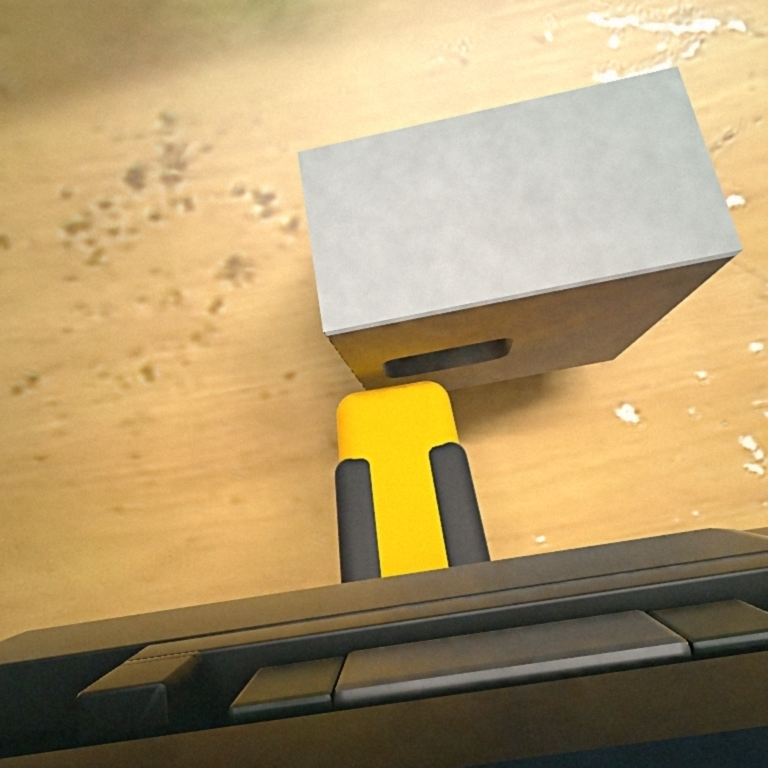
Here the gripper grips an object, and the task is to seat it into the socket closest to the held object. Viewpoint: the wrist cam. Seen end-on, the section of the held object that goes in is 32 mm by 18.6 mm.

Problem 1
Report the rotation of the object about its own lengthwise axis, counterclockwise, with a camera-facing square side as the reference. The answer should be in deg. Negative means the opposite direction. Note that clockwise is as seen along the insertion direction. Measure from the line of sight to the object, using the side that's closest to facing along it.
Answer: 2.4

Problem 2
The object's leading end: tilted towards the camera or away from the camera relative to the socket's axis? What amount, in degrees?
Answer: away, 22.4°

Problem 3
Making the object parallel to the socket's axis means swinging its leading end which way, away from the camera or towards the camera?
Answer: towards

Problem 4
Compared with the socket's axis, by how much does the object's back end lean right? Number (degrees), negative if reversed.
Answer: 0.0

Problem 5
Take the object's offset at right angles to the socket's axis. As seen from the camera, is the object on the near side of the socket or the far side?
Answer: far

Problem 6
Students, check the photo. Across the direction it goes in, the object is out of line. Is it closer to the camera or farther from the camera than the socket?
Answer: Farther

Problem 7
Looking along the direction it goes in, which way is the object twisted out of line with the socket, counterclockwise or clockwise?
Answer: It's twisted 2.1° clockwise out of line.

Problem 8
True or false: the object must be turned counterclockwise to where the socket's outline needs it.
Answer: True

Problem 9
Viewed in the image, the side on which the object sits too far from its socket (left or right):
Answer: Left

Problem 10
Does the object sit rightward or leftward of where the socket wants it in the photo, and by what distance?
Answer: Leftward, 16 mm
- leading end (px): (391, 397)
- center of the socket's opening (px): (446, 359)
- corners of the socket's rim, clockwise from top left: (379, 361), (516, 335), (506, 357), (388, 380)
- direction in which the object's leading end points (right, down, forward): [-0.11, -0.80, 0.59]
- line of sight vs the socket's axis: 75.1°
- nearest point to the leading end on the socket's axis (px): (450, 379)
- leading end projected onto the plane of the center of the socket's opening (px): (388, 378)
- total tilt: 22.4°
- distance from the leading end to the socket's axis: 18 mm
